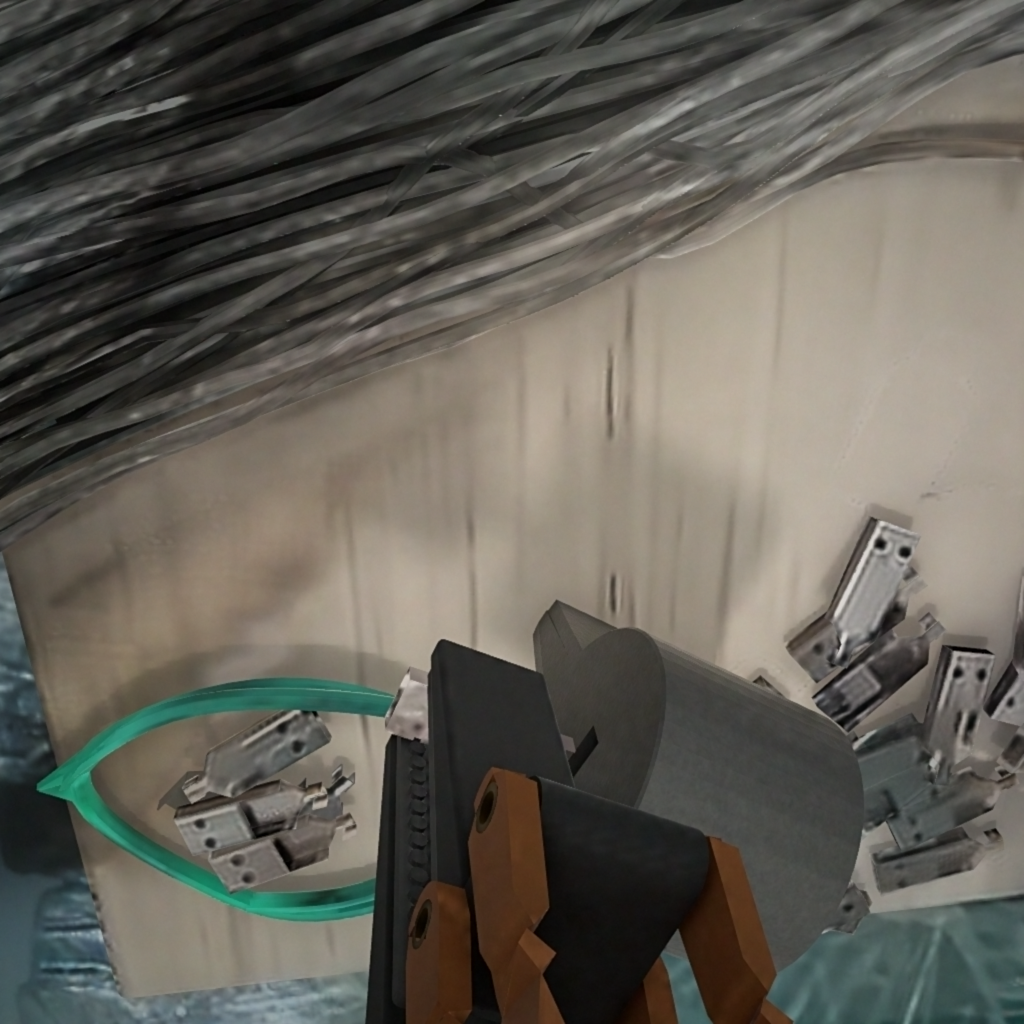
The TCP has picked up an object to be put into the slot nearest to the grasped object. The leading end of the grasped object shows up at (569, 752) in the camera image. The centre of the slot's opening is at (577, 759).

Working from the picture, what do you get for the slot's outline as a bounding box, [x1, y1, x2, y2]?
[557, 724, 598, 793]
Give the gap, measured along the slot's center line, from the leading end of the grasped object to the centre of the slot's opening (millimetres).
2 mm
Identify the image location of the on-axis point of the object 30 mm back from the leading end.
(423, 706)
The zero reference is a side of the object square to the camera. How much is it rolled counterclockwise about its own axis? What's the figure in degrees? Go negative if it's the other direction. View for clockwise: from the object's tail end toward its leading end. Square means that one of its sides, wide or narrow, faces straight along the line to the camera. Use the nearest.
-33
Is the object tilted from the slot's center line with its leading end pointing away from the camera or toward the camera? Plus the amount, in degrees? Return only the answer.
Toward, 4°
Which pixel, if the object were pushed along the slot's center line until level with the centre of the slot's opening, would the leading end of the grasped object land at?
(579, 757)
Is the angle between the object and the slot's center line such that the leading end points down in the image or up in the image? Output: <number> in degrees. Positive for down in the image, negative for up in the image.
-5
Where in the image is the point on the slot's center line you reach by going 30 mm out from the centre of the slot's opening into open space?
(440, 701)
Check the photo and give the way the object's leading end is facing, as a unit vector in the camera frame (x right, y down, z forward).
[0.91, 0.34, 0.25]
